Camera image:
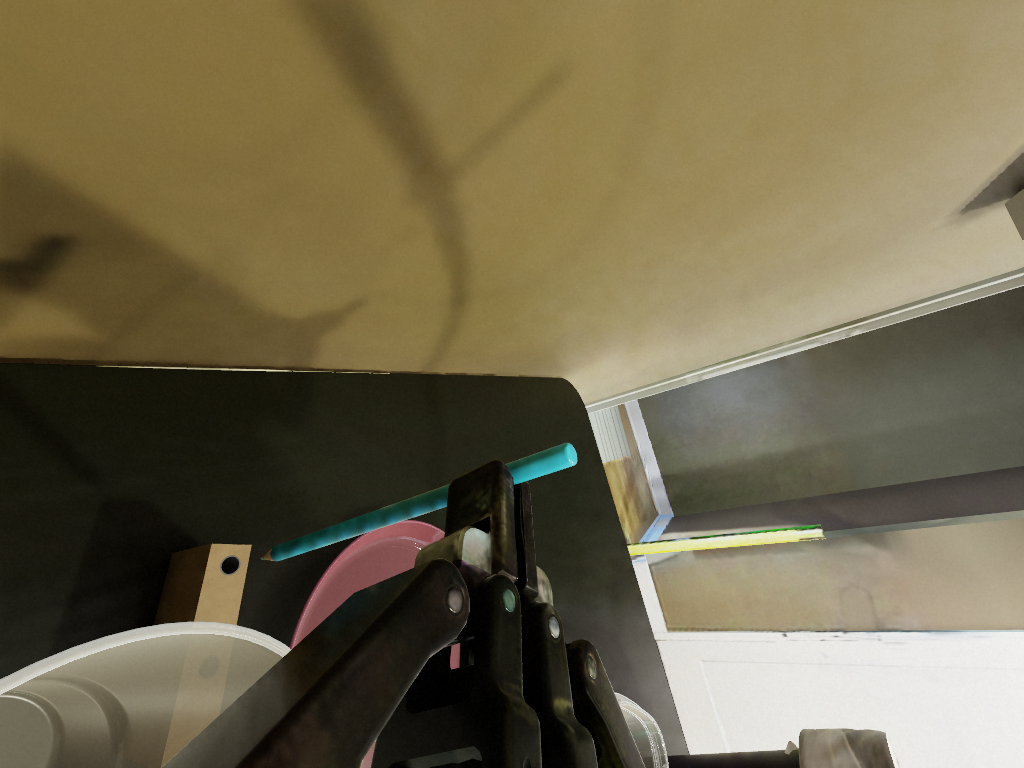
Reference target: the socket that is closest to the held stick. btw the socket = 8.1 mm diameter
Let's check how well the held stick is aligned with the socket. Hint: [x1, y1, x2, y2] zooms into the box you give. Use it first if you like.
[210, 500, 310, 600]
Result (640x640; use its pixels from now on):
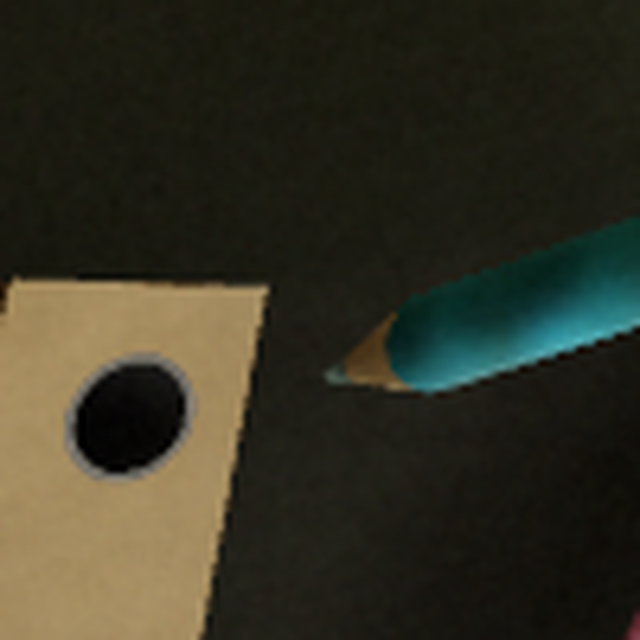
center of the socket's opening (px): [130, 417]
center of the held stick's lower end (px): [330, 375]
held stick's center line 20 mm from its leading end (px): [475, 326]
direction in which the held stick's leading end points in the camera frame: [-0.81, 0.37, 0.46]
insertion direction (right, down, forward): [-0.81, 0.30, 0.50]
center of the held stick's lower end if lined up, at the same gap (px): [256, 394]
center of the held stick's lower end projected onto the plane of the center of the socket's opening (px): [203, 399]
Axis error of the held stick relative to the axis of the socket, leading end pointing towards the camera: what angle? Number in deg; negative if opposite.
+1
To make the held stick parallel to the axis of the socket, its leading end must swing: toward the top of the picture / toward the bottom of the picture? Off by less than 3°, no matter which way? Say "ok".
up
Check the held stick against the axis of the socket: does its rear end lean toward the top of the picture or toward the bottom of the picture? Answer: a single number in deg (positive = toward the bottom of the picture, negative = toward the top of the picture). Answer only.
-4
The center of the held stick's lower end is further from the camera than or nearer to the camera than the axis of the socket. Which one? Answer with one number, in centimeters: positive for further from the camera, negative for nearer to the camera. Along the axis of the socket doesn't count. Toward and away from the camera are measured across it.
+0.53
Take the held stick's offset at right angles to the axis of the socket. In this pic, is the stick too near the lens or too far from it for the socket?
Too far
